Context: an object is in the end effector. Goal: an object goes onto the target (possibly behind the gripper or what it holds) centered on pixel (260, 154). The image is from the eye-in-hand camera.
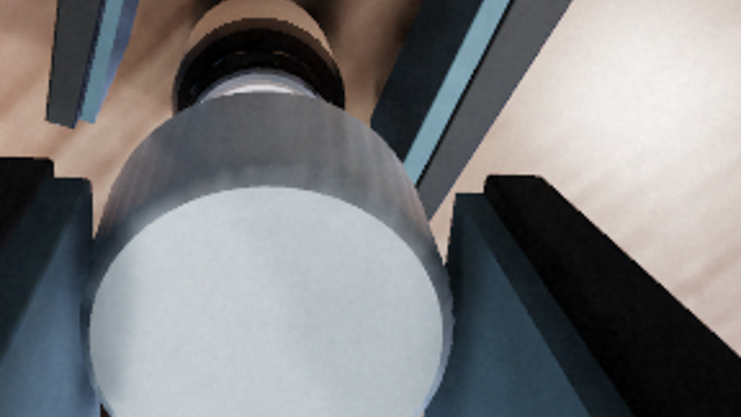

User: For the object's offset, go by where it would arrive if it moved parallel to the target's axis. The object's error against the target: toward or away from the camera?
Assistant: Toward

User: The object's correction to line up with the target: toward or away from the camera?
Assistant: Away

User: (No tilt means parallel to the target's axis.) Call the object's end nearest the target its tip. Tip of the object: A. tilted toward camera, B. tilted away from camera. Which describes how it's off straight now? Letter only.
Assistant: A
